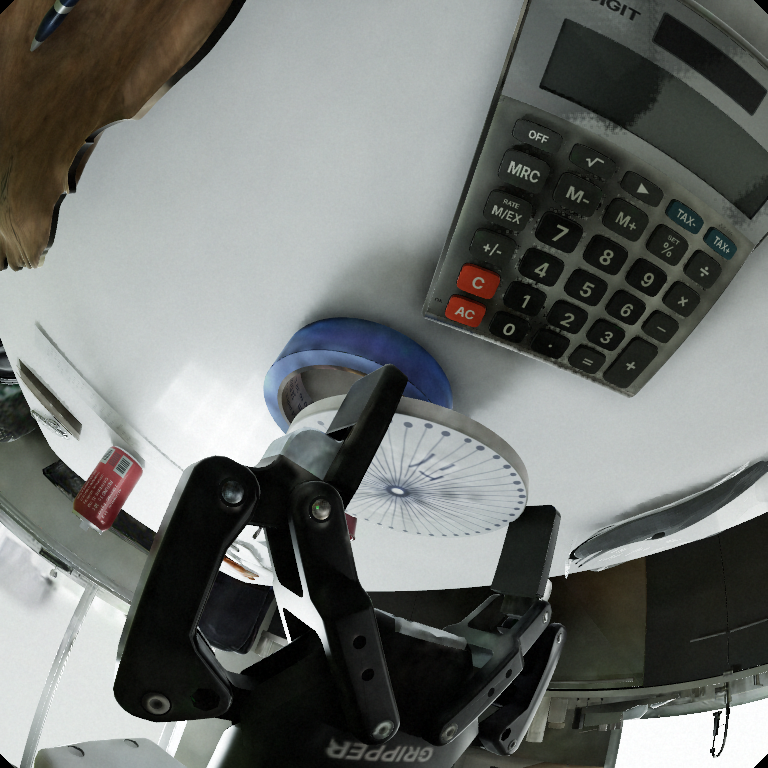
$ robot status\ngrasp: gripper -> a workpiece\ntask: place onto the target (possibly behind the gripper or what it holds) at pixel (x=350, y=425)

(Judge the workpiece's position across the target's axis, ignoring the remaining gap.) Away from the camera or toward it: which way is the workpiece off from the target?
toward
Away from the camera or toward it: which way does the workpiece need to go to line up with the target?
away
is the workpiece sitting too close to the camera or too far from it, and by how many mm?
too close to the camera, 17.6 mm
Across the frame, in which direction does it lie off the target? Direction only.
right
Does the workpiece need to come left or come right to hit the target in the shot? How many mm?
Left, 30.8 mm
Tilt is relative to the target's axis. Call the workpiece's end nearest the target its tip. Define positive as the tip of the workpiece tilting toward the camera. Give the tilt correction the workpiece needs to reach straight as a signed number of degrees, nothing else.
-2
